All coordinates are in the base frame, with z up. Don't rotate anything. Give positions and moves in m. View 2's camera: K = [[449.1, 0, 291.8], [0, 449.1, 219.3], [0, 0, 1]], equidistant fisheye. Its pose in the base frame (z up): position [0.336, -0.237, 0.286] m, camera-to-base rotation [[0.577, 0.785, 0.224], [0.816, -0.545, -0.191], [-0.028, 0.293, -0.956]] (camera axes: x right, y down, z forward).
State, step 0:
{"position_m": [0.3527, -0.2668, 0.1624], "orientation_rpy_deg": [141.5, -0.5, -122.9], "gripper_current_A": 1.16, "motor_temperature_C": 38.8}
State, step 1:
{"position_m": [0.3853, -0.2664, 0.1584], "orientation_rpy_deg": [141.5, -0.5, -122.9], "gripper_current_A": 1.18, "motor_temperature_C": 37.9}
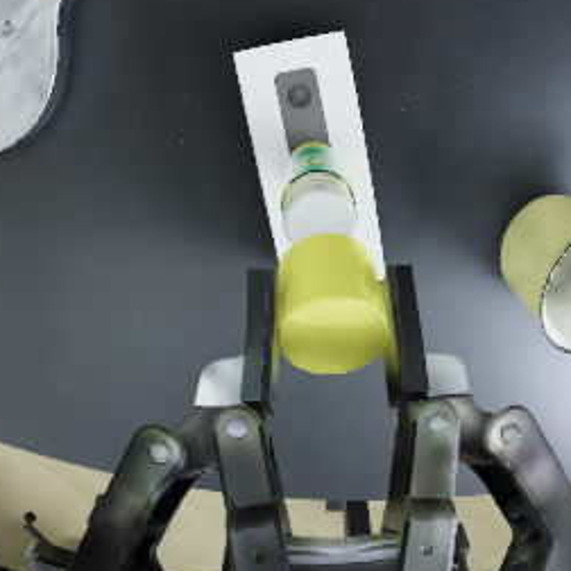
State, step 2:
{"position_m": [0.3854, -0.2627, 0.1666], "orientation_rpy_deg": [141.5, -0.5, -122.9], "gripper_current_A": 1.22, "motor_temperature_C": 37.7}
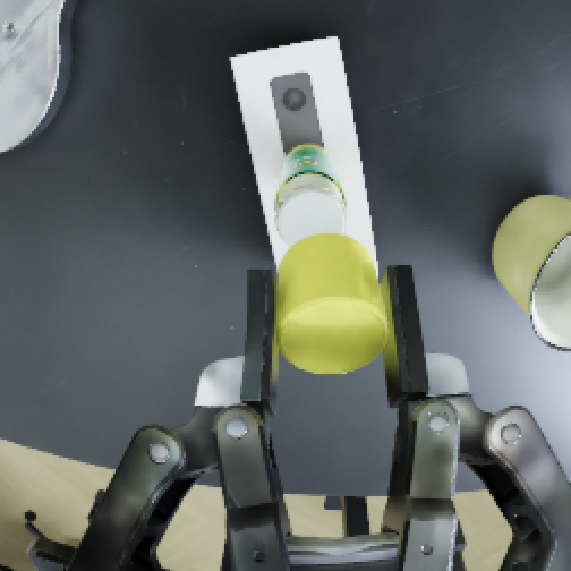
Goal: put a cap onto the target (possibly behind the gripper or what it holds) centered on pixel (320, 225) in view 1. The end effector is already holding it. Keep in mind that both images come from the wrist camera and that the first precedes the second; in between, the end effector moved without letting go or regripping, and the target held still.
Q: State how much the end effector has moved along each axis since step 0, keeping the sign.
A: [0.0327, 0.0041, 0.0042]
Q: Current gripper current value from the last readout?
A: 1.22 A
